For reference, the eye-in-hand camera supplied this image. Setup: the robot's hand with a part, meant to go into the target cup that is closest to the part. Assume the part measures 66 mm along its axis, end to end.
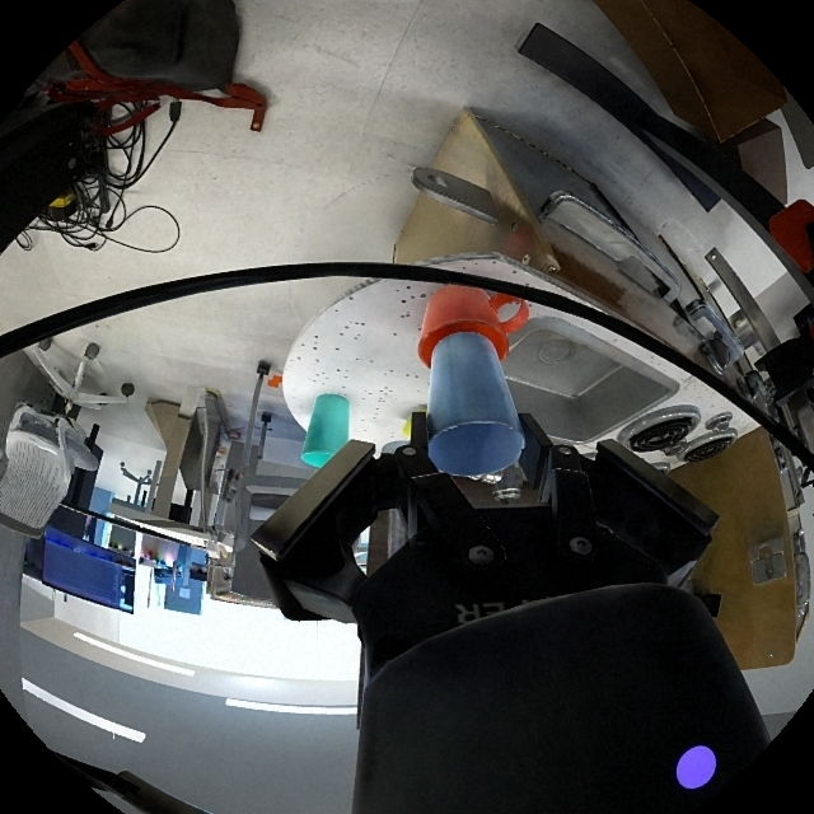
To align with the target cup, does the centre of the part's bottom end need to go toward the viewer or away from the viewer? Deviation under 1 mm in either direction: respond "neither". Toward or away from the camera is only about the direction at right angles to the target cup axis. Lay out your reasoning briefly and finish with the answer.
Leading end at x=464, y=355, target cup at x=463, y=351
Gap along the axis ≈ 11.9 mm
Pushed straight in, it lands at x=462, y=340
Its miss has a component of 11.2 px toward the viewer
Scale that way ≈ 1.0 px/mm
Offset = 11.2 / 1.0 = 11.2 mm
So: Away
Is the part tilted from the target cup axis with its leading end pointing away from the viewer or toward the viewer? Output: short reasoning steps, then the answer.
Leading end at x=464, y=355
50 mm back along its center line: x=472, y=425
If it were straight, that would be at x=469, y=433
The difference has a component of 6.9 px toward the viewer
At about 0.83 px/mm, that's 6.9 / 0.83 = 8.3 mm
Its tail end leans asin(8.3 / 50) = 10° that way, so its leading end points away from the viewer
So: Away
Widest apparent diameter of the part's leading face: 64 px
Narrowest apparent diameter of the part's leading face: 47 px
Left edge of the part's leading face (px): x=431, y=359
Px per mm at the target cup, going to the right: 1.6
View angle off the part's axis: 43°
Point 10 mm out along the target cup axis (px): x=465, y=364
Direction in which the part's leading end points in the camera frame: [0.03, -0.78, 0.62]
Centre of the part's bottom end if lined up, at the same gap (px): x=465, y=366
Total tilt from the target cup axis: 10°
